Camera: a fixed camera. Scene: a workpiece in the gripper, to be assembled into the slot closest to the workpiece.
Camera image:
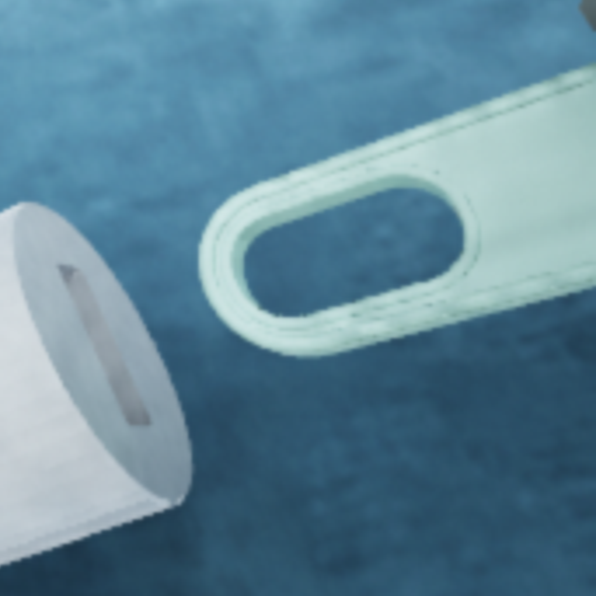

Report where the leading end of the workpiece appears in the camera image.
x=209, y=293

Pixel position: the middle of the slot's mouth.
x=103, y=342

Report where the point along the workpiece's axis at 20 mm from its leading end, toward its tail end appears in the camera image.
x=383, y=240

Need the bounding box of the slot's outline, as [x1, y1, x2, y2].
[55, 262, 154, 426]

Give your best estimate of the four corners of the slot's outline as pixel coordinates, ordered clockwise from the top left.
x=55, y=262, x=82, y=269, x=154, y=426, x=128, y=425

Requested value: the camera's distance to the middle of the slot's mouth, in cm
15.8 cm

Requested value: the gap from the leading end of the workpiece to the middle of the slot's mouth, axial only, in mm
14.9

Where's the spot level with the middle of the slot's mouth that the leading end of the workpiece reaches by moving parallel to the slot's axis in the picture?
x=102, y=340

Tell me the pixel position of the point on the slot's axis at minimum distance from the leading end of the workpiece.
x=211, y=296

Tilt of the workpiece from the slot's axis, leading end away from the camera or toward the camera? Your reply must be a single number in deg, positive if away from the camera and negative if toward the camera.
-3

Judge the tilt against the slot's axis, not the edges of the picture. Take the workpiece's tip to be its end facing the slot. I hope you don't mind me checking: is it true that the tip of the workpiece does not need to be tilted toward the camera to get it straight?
Yes
